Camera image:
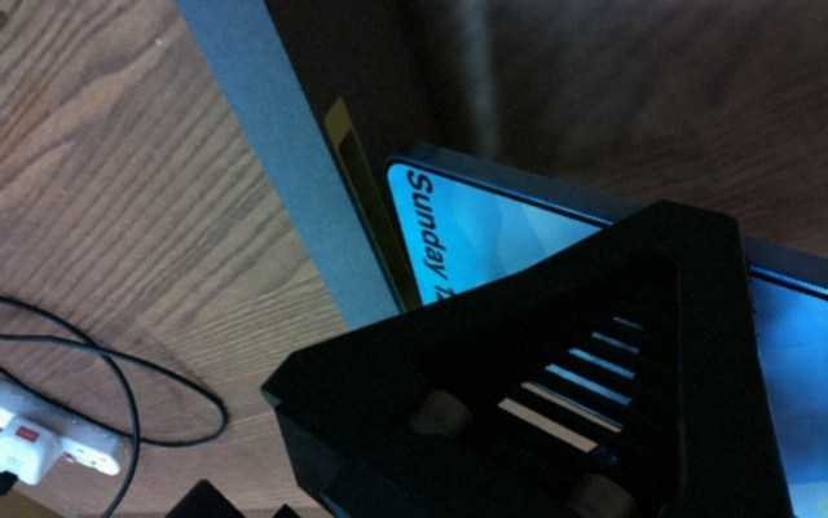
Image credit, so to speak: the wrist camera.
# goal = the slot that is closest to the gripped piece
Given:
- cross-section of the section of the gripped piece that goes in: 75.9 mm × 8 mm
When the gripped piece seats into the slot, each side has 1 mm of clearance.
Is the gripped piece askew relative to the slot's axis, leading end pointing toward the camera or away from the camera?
away
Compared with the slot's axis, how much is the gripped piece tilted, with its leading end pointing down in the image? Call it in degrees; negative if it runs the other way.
-19
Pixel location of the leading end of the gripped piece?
[412, 245]
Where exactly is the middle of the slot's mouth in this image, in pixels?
[388, 245]
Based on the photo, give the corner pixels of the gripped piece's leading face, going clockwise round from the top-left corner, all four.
[378, 163], [397, 146], [437, 307], [424, 323]
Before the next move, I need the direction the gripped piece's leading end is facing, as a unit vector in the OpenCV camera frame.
[-0.77, -0.33, 0.54]
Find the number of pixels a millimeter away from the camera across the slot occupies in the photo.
1.4
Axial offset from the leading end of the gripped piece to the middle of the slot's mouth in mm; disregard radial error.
7.8 mm
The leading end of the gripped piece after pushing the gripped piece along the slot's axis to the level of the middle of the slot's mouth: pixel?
[388, 245]
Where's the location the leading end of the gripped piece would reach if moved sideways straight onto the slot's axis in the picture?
[412, 245]
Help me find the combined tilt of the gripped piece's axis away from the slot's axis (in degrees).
22°
